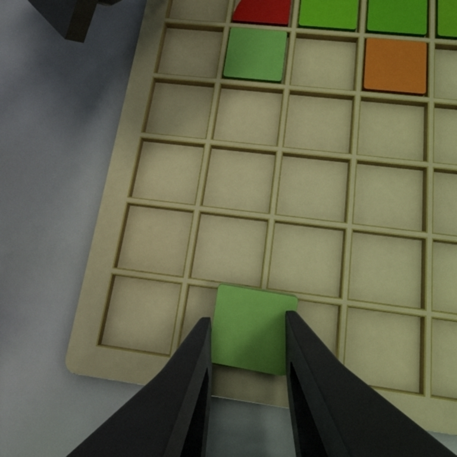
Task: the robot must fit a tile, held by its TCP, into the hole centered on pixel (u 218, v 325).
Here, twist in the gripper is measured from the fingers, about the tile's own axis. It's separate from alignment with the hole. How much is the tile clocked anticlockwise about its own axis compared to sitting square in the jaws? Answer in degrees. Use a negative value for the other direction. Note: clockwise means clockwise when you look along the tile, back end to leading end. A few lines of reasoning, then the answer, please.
Across its leading end, its midline runs from (214, 319) to (291, 333)
Square in the fingers, that would run from (213, 325) to (292, 327)
So it's rolled about 9° clockwise
Final answer: -9
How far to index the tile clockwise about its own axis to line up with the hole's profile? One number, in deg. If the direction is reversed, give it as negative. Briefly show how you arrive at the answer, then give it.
Across its leading end, its midline runs from (214, 319) to (291, 333)
Matched to the hole, that would run from (214, 320) to (291, 332)
So it's rolled about 2° clockwise
Final answer: -2
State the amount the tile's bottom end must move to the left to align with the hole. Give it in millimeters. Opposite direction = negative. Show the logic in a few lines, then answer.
Leading end at (252, 326), hole at (218, 325)
Gap along the axis ≈ 15.2 mm
Pushed straight in, it lands at (251, 325)
Its miss has a component of 33.4 px to the right
Scale that way ≈ 2.77 px/mm
Offset = 33.4 / 2.77 = 12.1 mm
Final answer: 12.1
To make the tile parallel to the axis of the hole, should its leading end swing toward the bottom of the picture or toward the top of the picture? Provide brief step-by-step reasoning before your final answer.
Leading end at (252, 326)
10 mm back along its center line: (251, 336)
If it were straight, that would be at (253, 327)
The difference has a component of 9.1 px toward the bottom of the picture
At about 3.55 px/mm, that's 9.1 / 3.55 = 2.6 mm
Its back end leans asin(2.6 / 10) = 15° that way, so its leading end points toward the top of the picture
Final answer: Down
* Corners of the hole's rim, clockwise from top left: (188, 284), (259, 294), (250, 368), (176, 357)
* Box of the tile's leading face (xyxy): [208, 281, 297, 372]
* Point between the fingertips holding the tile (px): (247, 329)
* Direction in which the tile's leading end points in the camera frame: [0.11, -0.02, 0.99]
